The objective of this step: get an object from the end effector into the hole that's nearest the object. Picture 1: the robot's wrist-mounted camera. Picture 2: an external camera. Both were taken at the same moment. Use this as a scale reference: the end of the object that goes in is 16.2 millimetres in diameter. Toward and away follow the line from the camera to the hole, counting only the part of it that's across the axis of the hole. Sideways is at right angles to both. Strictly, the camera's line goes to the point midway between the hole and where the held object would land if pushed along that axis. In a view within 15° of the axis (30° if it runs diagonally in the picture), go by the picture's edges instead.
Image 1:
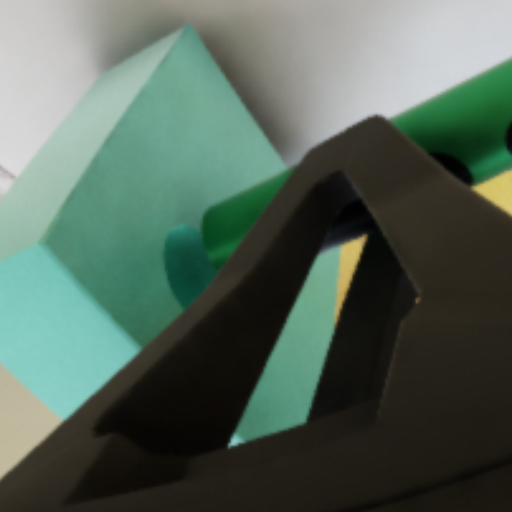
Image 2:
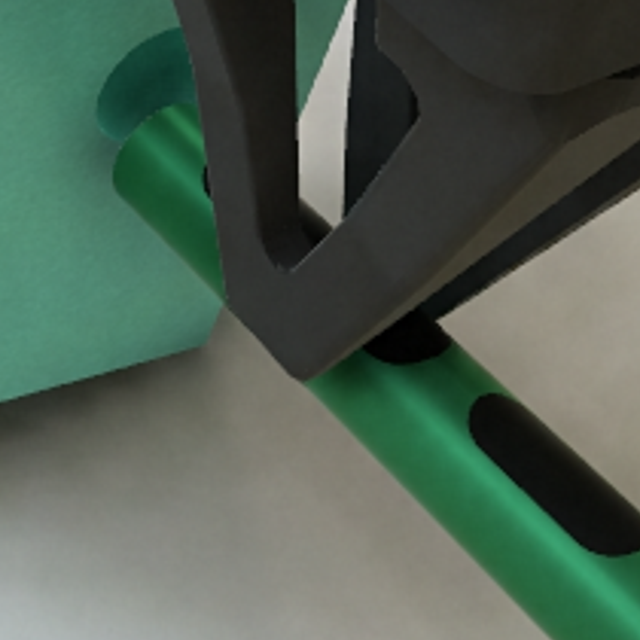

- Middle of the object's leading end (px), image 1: [227, 245]
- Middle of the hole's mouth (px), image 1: [198, 275]
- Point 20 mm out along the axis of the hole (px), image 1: [287, 239]
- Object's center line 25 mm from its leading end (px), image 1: [334, 197]
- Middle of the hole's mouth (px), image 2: [160, 85]
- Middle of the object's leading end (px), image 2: [158, 150]
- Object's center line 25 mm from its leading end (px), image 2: [278, 266]
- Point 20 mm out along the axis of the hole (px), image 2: [242, 185]
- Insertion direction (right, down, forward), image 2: [-0.52, -0.59, 0.62]
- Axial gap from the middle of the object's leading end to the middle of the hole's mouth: 4.7 mm
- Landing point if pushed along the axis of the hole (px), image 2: [141, 127]
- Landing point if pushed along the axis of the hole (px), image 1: [208, 253]
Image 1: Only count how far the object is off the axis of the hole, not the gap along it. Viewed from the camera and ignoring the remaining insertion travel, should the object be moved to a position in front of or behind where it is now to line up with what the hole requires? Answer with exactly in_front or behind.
in_front
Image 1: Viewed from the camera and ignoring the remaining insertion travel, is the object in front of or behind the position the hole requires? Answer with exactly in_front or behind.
behind
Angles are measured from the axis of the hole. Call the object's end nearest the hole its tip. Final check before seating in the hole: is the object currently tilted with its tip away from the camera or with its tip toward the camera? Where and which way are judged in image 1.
It is tilted with its tip 6° away from the camera.
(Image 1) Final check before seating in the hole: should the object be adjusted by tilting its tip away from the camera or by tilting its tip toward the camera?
It should be adjusted by tilting its tip 6° toward the camera.
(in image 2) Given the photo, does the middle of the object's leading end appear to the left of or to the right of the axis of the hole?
Left
